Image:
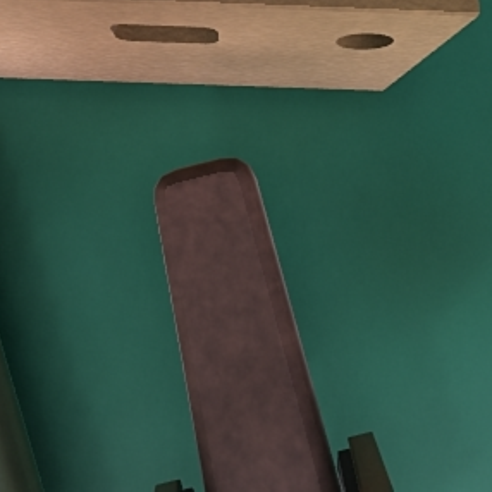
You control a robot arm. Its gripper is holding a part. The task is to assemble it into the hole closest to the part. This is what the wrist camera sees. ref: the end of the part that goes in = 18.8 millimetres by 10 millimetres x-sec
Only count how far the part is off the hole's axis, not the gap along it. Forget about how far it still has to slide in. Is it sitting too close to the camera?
No

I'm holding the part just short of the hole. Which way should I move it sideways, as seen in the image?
Left.

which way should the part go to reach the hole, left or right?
left

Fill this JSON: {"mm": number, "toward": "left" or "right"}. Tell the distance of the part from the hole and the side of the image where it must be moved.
{"mm": 7.6, "toward": "left"}

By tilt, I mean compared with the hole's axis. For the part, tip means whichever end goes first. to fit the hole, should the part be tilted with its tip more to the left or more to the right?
right

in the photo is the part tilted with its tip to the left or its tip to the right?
left

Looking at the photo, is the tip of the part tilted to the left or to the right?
To the left.
